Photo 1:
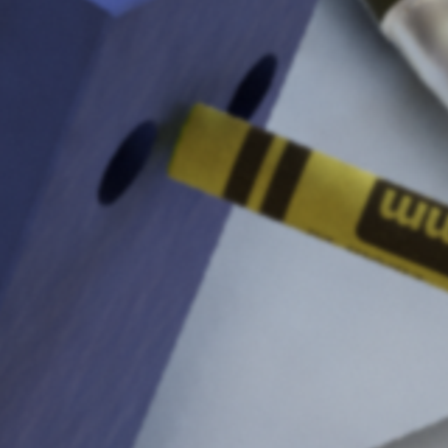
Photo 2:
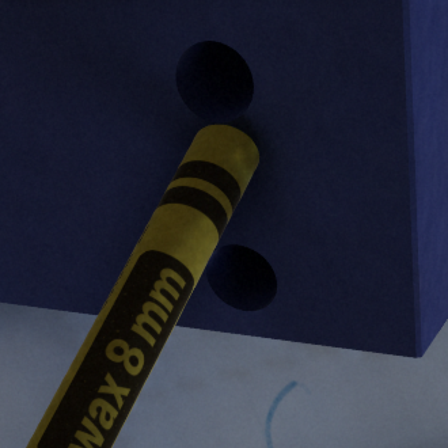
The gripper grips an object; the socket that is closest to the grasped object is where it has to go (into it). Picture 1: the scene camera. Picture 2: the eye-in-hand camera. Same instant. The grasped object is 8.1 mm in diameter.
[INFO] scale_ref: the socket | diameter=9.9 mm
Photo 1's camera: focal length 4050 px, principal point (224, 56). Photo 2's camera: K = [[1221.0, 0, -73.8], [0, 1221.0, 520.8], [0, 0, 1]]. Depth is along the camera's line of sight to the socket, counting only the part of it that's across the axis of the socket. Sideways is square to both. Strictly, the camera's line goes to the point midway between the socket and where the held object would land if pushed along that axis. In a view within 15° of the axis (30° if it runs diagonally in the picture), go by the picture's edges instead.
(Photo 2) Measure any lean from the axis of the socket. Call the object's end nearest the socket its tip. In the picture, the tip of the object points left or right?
left
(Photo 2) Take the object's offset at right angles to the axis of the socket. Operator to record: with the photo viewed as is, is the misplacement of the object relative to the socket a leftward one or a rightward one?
Rightward
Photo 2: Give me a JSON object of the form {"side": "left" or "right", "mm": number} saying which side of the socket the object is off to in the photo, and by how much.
{"side": "right", "mm": 6.6}
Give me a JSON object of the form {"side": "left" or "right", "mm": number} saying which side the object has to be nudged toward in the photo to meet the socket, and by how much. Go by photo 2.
{"side": "left", "mm": 6.6}
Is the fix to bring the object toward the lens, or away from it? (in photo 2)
Toward the lens, 3.6 mm.
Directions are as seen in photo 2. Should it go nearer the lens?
Yes
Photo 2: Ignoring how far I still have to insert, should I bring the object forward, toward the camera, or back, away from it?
I should bring it forward.
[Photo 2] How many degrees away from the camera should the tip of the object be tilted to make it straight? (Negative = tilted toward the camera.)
10°
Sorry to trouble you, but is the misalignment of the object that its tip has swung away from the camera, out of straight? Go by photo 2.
No
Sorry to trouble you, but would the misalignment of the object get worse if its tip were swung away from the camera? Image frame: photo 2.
No
